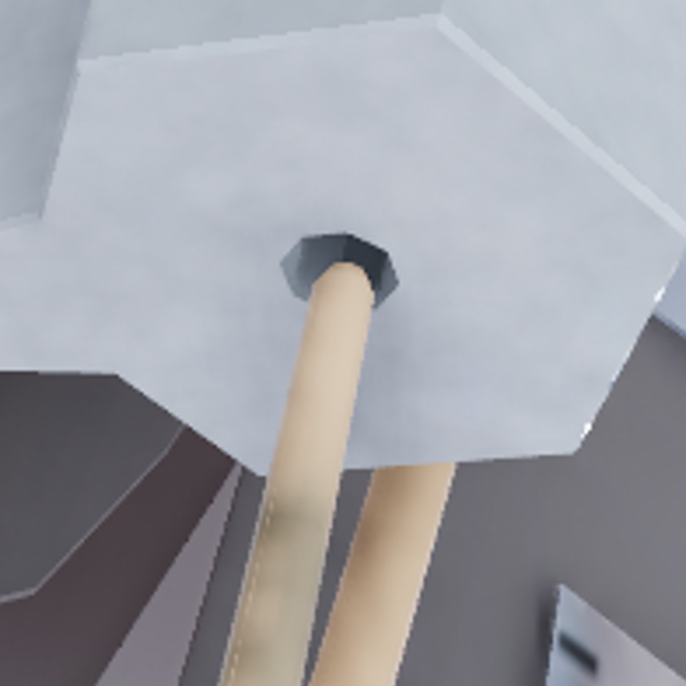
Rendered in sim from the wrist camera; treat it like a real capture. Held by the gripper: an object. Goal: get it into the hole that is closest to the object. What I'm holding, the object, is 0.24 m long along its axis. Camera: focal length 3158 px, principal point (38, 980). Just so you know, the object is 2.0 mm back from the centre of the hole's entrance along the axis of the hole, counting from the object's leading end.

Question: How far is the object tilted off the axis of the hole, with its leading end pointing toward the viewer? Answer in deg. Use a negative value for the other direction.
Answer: 8
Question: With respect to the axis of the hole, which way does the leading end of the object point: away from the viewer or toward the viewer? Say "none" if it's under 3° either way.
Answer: Toward
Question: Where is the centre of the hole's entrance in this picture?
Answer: (339, 273)
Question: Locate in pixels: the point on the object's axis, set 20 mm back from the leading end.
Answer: (275, 610)
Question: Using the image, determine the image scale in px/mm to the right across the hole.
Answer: 18.9
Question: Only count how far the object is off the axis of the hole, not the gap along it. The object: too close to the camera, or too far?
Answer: Too close
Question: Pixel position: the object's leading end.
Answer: (347, 273)
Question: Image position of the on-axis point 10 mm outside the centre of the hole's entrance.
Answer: (311, 421)
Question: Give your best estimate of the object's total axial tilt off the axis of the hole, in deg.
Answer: 8°
